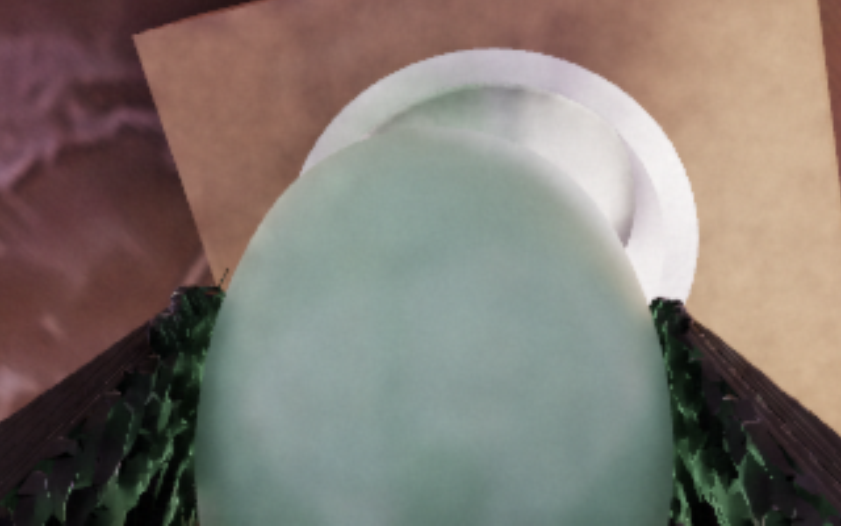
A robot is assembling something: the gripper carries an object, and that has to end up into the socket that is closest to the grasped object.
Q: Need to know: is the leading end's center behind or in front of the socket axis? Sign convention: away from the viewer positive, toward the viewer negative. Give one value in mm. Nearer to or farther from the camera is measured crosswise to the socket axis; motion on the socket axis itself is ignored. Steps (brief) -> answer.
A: Leading end at (435, 323), socket at (490, 251)
Gap along the axis ≈ 27.9 mm
Pushed straight in, it lands at (437, 245)
Its miss has a component of 7.6 px toward the viewer
Scale that way ≈ 4.87 px/mm
Offset = 7.6 / 4.87 = 1.6 mm
Answer: -1.6
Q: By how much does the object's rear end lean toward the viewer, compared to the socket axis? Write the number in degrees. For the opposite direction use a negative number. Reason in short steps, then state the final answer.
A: Leading end at (435, 323)
30 mm back along its center line: (431, 446)
If it were straight, that would be at (429, 466)
The difference has a component of 19.9 px toward the viewer
At about 7.77 px/mm, that's 19.9 / 7.77 = 2.6 mm
Its rear end leans asin(2.6 / 30) = 5° that way, so its leading end points away from the viewer
Answer: 5
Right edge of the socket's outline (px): (665, 244)
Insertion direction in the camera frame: [0.04, -0.23, 0.97]
